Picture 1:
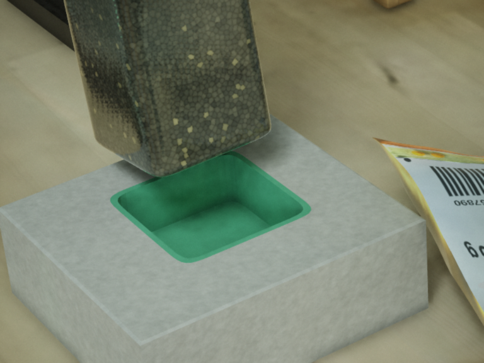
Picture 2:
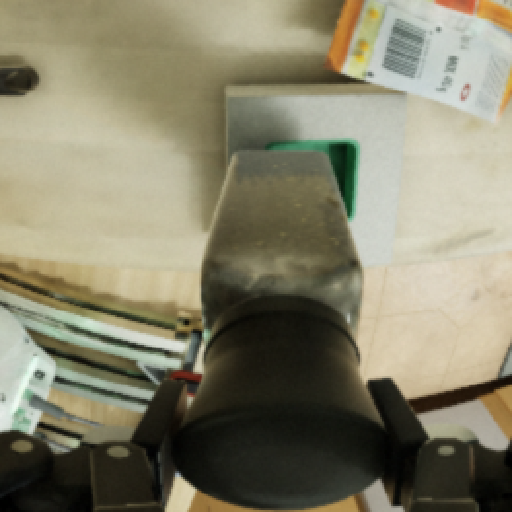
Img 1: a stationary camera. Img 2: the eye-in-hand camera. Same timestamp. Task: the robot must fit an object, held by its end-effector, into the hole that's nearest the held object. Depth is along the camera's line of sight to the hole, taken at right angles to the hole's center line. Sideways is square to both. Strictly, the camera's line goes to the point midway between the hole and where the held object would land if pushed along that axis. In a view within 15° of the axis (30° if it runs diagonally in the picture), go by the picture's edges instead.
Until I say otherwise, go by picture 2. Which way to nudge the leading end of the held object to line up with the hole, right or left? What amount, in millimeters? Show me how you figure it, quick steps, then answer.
Leading end at (280, 192), hole at (311, 185)
Gap along the axis ≈ 16.8 mm
Pushed straight in, it lands at (276, 181)
Its miss has a component of 30.6 px left
Scale that way ≈ 1.68 px/mm
Offset = 30.6 / 1.68 = 18.2 mm
So: 18.2 mm right
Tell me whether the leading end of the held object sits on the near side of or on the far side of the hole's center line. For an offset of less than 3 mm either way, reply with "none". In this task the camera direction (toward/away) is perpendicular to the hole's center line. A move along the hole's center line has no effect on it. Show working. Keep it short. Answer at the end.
Picture 2: leading end at (280, 192), hole at (311, 185)
Picture 1: leading end at (183, 138), hole at (209, 204)
Let g be the gap along the axis, d the offset away from picture 2's camera, and s the offset to the right in picture 2
s ≈ -18.3 mm
In picture 2 it looks -4.8 mm out along the axis: 0.43 g + 0.9 d + 0.07 s = -4.8
In picture 1 it looks 25.2 mm out along the axis: 0.85 g - 0.42 d - 0.33 s = 25.2
Solving: g = 16.7 mm, d = -11.9 mm
So: near side
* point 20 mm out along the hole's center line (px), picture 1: (204, 157)
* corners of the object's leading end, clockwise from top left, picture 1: (92, 143), (204, 98), (276, 133), (159, 183)
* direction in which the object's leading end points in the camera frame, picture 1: [0.17, 0.89, 0.43]
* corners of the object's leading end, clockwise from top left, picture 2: (232, 149), (328, 149), (324, 231), (234, 230)
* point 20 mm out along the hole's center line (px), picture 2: (318, 198)
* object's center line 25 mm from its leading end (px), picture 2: (280, 211)
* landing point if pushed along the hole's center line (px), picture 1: (187, 177)
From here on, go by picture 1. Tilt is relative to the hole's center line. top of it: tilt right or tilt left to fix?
right
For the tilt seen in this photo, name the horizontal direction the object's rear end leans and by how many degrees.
Left, 5°
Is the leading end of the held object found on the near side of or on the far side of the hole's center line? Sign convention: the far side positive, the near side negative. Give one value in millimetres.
20.6
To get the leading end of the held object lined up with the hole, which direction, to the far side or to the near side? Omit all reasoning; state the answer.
near side
